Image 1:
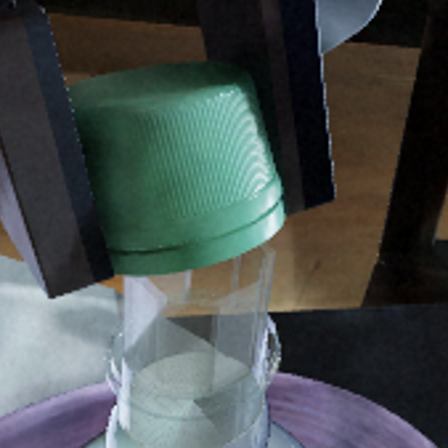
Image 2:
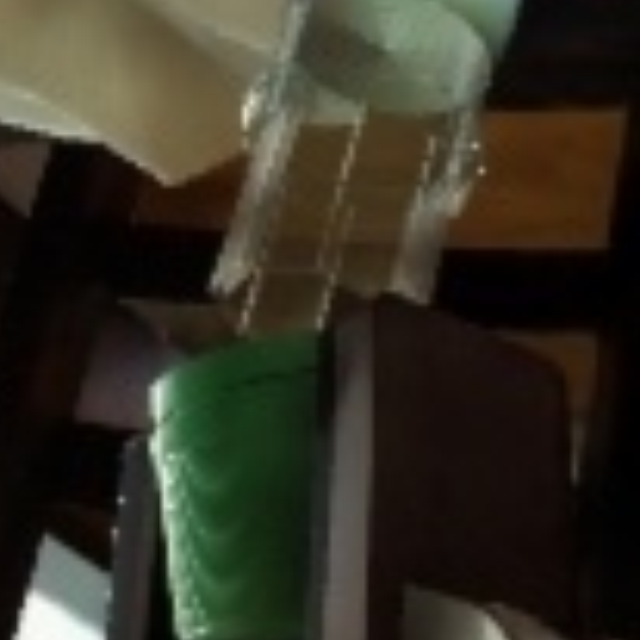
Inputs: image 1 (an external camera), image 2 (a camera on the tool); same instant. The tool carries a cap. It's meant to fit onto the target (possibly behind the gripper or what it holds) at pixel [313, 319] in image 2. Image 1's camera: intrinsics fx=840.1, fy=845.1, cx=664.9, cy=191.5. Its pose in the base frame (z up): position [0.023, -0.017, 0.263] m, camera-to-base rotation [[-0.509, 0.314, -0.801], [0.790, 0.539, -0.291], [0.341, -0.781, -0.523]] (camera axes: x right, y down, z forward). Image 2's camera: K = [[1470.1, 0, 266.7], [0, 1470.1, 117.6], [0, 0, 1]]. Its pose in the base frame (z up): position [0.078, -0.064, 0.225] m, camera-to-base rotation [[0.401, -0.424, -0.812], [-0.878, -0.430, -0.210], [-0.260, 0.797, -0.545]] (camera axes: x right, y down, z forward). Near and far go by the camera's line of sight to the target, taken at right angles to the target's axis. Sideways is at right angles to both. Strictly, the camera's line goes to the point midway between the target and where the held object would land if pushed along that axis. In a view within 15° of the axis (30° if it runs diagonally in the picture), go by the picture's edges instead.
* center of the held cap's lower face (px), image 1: [192, 235]
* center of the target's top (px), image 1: [203, 259]
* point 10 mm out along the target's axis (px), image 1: [207, 208]
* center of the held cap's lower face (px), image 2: [289, 375]
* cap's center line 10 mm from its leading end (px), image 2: [307, 486]
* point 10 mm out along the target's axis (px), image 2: [286, 415]
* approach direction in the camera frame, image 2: [0.26, -0.80, 0.54]
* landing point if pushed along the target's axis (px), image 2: [310, 300]
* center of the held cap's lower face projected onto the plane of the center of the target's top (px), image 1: [190, 275]

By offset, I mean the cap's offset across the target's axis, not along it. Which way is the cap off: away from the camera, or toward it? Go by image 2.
toward

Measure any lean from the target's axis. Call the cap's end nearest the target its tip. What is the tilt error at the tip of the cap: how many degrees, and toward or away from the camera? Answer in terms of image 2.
6° toward the camera

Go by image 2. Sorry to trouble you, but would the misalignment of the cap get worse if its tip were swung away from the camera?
No
